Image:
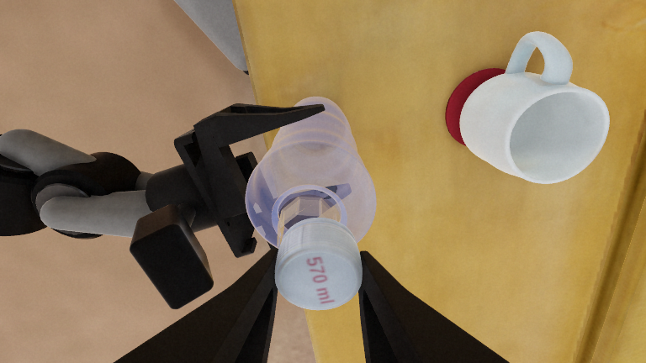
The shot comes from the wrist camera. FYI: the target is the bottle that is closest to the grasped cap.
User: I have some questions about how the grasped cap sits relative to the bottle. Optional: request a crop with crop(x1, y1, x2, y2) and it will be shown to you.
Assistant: crop(250, 180, 390, 320)
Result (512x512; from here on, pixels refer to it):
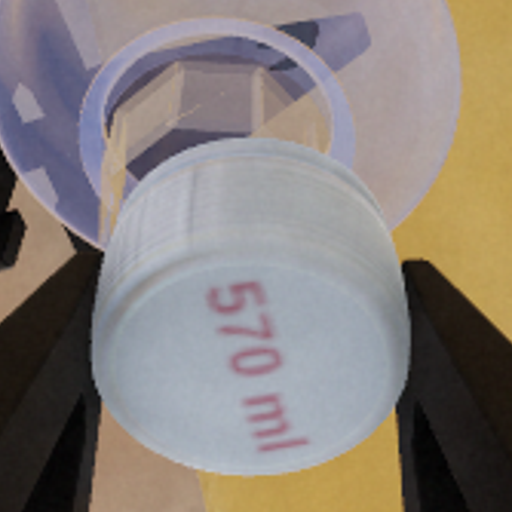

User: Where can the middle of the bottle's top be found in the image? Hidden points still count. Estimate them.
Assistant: (209, 216)

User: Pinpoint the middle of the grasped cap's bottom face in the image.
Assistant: (251, 250)

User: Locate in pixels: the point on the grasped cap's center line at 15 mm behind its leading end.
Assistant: (250, 345)

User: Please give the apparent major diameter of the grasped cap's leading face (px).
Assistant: 276 px

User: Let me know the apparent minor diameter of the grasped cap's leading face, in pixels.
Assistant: 218 px

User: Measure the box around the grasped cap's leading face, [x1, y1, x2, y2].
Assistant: [113, 134, 389, 352]

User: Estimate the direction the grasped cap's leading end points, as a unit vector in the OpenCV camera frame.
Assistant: [-0.01, -0.45, 0.90]

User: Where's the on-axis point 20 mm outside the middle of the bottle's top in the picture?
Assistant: (200, 329)

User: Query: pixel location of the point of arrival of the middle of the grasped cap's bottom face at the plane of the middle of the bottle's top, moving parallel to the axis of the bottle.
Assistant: (251, 231)

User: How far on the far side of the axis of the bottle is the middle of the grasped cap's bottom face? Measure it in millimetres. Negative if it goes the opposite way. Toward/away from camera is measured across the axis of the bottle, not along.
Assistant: +1.9

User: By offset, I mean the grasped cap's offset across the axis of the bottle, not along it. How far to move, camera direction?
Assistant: 1.9 mm toward the camera.

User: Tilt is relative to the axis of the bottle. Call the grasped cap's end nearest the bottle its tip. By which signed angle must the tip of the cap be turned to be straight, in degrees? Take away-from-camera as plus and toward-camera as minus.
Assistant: +3.7°

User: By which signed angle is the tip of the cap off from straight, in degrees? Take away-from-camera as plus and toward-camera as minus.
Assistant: -3.7°

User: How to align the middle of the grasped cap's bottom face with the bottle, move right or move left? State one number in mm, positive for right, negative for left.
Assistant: -5.1

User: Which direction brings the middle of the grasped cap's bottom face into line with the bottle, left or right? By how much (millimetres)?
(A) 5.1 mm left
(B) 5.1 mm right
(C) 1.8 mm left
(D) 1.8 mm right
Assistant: A

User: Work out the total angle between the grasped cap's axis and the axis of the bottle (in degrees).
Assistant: 3.7°

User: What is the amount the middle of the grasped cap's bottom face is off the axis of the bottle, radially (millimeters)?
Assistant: 5.5 mm
